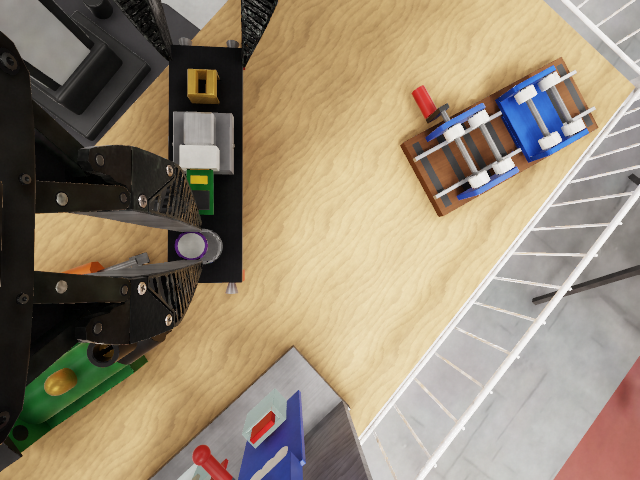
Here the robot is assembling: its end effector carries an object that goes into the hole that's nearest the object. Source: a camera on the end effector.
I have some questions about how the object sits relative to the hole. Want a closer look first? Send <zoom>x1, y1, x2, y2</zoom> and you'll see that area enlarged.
<zoom>140, 190, 240, 290</zoom>
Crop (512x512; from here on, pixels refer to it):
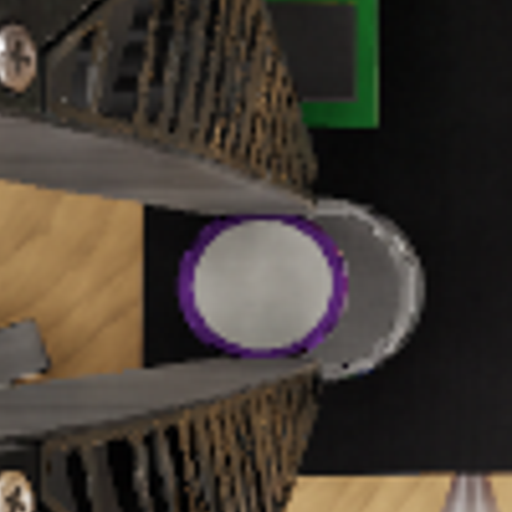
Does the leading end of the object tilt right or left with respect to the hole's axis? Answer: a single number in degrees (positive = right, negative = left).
-13
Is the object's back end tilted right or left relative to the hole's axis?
Right
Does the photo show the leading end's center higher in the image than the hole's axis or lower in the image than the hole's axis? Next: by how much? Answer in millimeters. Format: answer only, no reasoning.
Higher, 0.5 mm
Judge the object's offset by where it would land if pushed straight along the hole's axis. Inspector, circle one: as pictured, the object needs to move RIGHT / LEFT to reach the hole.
Right
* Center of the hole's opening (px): (320, 289)
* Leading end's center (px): (268, 285)
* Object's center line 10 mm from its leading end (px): (263, 284)
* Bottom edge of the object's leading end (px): (268, 361)
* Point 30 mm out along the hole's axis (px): (248, 291)
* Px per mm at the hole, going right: 8.2
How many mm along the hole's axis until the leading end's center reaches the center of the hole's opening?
Unclear when looking along the axis: roughly 2 to 26 mm. A side view would help.
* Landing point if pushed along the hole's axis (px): (295, 285)
